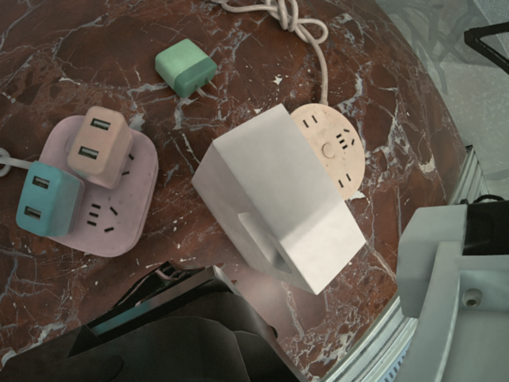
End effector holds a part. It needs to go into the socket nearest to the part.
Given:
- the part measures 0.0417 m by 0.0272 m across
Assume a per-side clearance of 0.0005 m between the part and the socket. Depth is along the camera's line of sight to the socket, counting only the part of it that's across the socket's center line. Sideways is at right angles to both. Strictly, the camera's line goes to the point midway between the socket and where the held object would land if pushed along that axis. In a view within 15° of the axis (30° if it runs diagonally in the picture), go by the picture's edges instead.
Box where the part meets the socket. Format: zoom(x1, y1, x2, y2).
zoom(210, 160, 350, 300)
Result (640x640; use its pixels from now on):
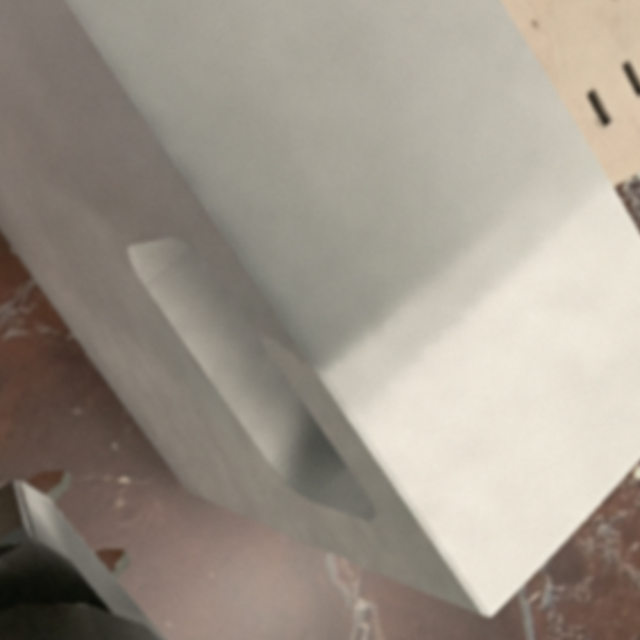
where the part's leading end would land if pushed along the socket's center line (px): [252, 380]
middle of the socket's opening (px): [246, 382]
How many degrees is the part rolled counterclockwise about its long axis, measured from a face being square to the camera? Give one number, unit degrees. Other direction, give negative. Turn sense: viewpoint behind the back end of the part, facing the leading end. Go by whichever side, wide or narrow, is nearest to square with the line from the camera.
-30.0
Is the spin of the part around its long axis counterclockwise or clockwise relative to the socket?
clockwise
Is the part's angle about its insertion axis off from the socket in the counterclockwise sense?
No.
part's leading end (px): [87, 512]
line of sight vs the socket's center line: 74.6°
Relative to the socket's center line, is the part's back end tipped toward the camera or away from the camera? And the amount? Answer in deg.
toward, 23.2°
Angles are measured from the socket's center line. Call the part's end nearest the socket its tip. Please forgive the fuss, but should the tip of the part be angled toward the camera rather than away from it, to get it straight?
Yes
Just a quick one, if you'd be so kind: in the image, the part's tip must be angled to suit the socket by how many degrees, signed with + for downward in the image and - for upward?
+11.3°
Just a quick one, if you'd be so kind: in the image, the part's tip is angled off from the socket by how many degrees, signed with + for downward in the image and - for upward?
-11.3°
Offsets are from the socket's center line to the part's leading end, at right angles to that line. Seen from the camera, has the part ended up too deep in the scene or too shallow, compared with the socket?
Too shallow
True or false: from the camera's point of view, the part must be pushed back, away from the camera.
True
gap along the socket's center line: 25.8 mm
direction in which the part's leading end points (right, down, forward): [0.49, -0.49, 0.72]
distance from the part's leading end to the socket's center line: 2.7 mm
